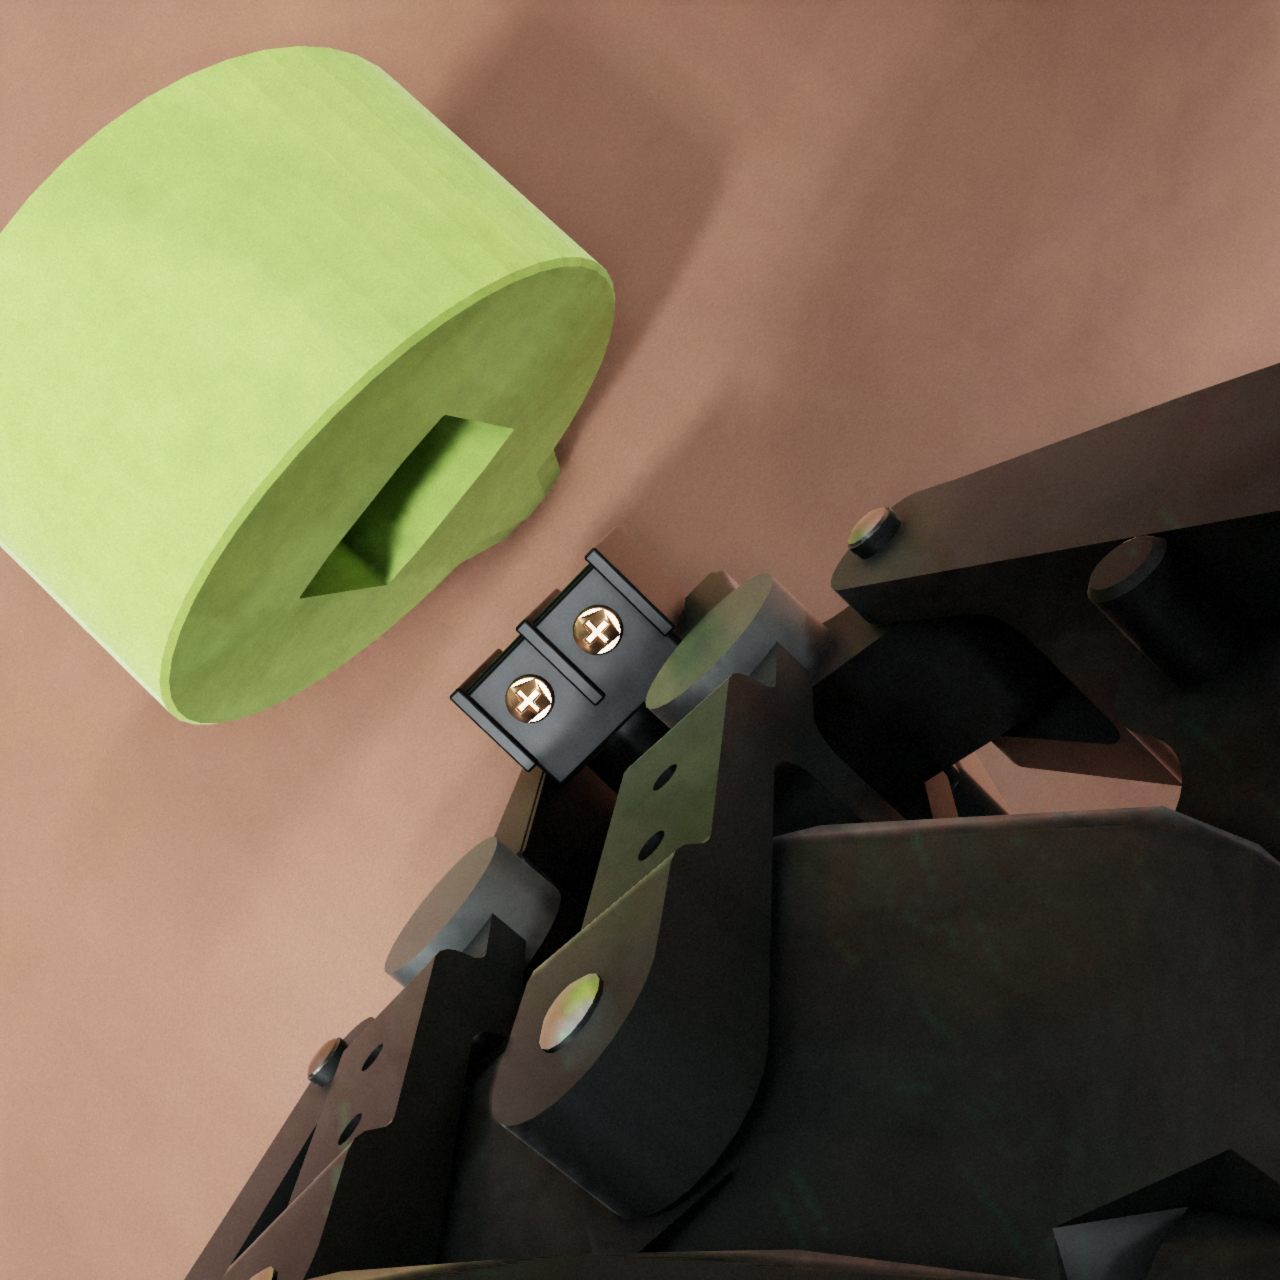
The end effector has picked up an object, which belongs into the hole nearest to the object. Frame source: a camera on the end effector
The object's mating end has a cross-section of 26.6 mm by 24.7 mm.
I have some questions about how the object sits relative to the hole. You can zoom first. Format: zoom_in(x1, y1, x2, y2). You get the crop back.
zoom_in(170, 260, 740, 830)
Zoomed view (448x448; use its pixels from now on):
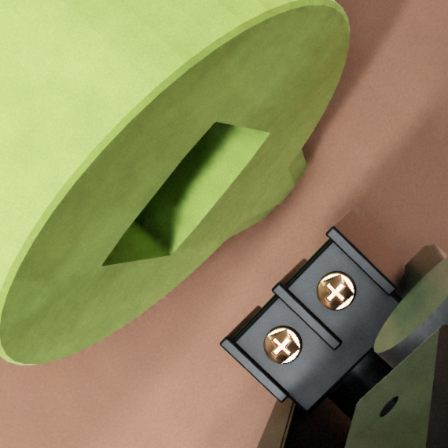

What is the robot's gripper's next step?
Tilt the object's tail end 9 degrees toward the viewer, pivoting on its leading end. Shift the object 0.002 m toward the bottom of the picture and 0.005 m toward the viewer. Then slide it straight in.

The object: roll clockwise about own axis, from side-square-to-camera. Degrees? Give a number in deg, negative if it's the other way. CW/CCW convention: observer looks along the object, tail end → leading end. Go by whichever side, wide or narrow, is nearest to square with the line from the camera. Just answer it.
-15

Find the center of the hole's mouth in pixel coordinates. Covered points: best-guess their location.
(191, 195)

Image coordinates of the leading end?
(288, 272)

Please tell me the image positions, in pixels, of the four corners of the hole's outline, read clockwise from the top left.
(212, 121), (272, 133), (173, 254), (97, 266)

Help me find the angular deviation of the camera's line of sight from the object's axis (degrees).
90

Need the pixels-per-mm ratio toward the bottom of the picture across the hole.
6.1

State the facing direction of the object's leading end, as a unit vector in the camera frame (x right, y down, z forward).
[-0.72, -0.69, -0.08]

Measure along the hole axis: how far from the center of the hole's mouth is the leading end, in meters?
0.020 m

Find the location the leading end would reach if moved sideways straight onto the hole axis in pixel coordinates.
(277, 276)

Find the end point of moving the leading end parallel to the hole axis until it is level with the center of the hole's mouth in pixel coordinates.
(205, 194)
